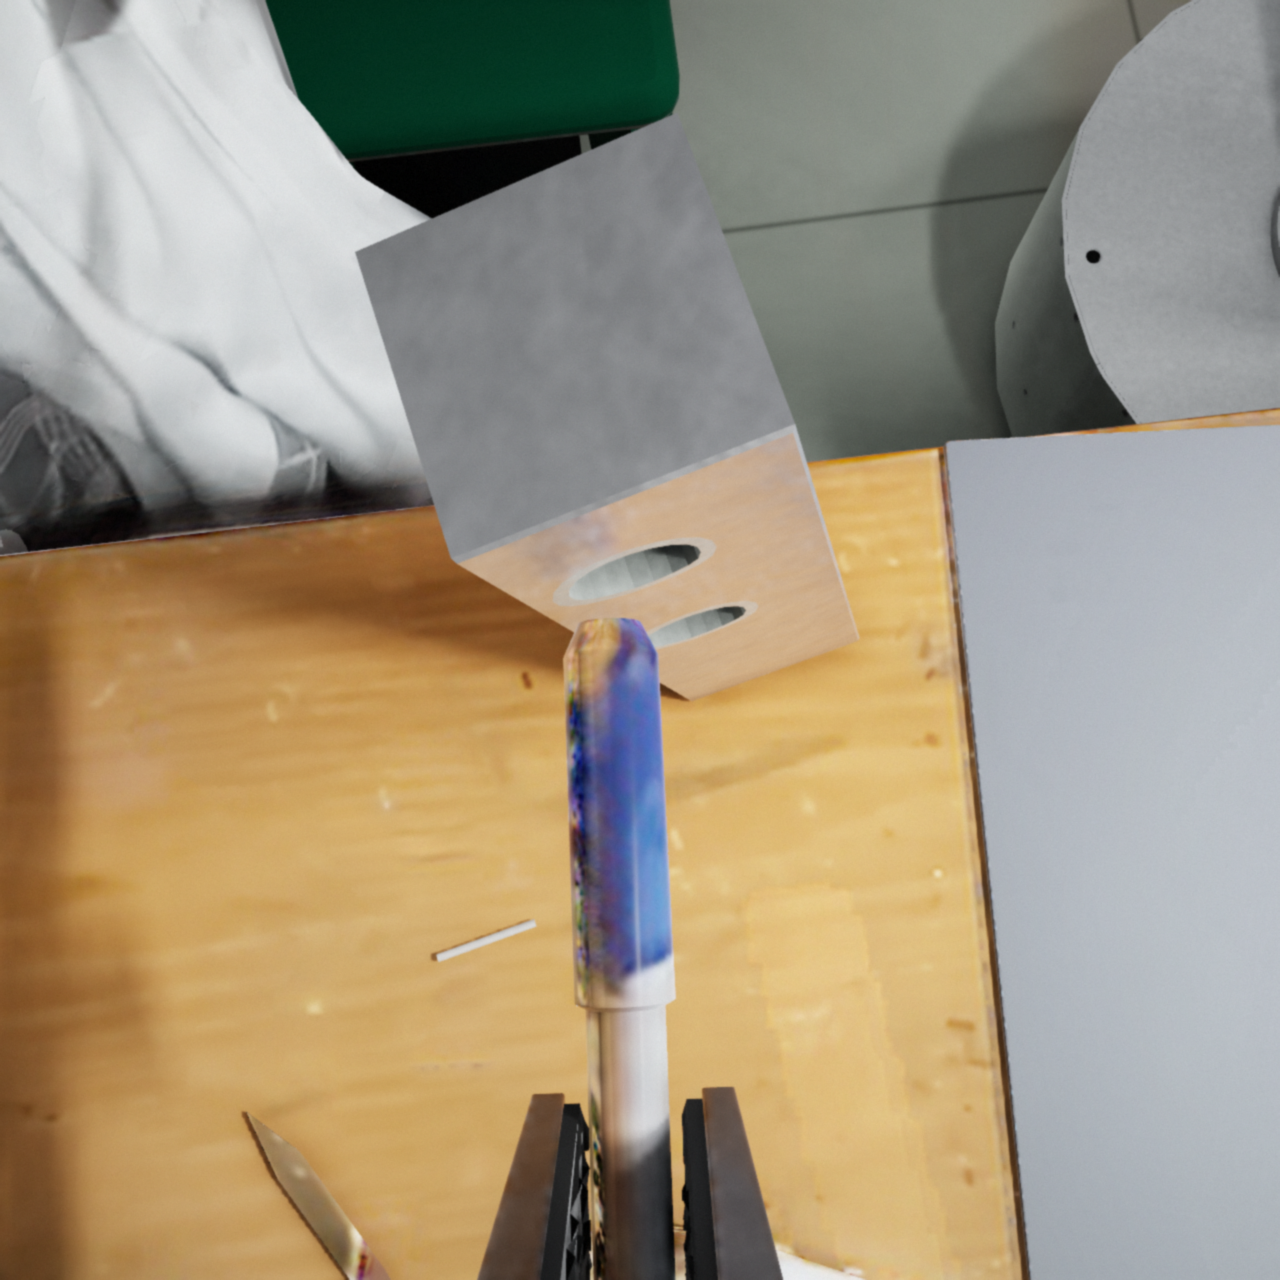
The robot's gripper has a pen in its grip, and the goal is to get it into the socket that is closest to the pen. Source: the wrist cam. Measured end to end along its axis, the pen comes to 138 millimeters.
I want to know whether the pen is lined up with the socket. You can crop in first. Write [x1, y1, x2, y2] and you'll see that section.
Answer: [280, 380, 920, 1020]
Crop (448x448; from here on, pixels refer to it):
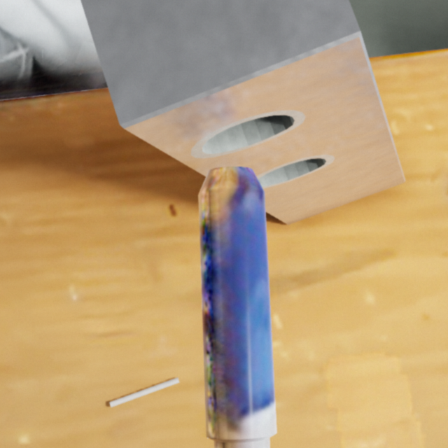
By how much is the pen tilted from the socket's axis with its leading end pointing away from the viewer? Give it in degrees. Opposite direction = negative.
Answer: -4
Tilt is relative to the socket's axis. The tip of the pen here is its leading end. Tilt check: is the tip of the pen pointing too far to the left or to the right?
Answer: right
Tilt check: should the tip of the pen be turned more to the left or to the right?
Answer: left
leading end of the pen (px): (230, 169)
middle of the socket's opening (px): (248, 134)
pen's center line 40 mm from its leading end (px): (238, 396)
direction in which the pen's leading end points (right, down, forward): [-0.04, -0.99, 0.12]
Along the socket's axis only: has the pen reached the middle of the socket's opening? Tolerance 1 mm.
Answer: no
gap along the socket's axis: 5 mm
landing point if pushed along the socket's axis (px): (222, 143)
